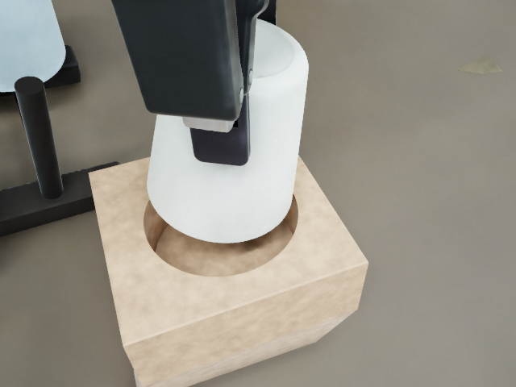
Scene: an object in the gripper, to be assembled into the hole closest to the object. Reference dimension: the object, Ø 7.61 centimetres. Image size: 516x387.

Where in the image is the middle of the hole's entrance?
(221, 211)
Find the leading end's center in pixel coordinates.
(221, 184)
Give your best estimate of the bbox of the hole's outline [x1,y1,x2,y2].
[143, 159, 298, 276]
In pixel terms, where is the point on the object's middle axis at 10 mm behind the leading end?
(223, 171)
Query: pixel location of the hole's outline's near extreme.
(228, 276)
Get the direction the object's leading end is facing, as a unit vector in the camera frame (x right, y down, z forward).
[-0.15, 0.66, 0.73]
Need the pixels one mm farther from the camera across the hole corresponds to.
1.4
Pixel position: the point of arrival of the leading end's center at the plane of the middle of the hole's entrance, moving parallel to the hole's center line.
(222, 193)
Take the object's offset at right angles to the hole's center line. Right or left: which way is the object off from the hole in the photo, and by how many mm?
Right, 2 mm
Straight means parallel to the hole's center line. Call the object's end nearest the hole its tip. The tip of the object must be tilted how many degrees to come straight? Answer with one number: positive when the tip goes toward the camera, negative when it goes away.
+3°
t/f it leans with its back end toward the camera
true
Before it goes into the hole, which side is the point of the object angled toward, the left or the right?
It's angled toward the left.
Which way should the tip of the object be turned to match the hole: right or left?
Right
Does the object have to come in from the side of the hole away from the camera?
Yes
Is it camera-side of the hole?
No.
